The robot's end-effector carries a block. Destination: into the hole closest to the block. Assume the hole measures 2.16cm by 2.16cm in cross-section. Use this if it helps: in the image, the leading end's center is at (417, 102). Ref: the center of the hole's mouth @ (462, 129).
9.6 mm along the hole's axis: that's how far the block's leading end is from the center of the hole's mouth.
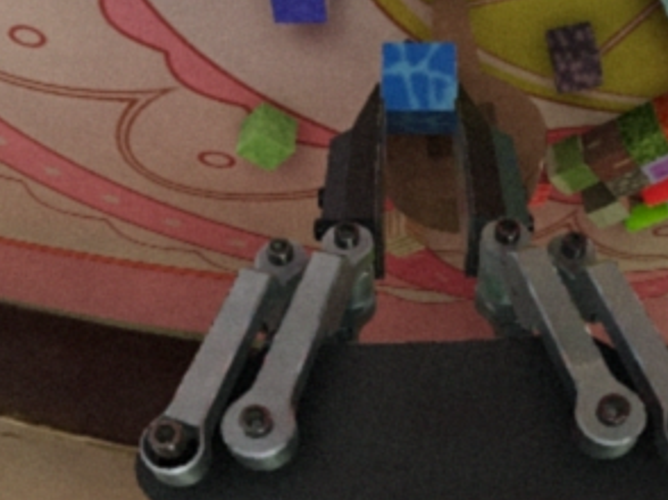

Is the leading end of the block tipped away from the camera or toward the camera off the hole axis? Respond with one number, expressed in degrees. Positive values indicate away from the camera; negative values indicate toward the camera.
21.4
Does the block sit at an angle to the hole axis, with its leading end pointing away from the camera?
yes
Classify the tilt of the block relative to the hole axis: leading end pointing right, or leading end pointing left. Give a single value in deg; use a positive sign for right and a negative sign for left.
-1.8
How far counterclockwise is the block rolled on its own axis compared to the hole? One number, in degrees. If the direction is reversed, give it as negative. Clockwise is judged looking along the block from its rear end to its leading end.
-1.1
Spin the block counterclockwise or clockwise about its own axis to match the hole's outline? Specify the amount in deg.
counterclockwise, 1.1 degrees
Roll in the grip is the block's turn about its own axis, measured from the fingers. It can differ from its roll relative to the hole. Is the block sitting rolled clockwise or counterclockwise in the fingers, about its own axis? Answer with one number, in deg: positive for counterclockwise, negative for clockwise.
-0.7
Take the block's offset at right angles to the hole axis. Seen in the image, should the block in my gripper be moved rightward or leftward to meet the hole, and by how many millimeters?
Rightward, 13.4 mm
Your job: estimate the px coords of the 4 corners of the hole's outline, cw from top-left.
(424, 103), (493, 102), (501, 156), (427, 158)
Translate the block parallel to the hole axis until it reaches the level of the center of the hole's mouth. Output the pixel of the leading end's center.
(417, 124)
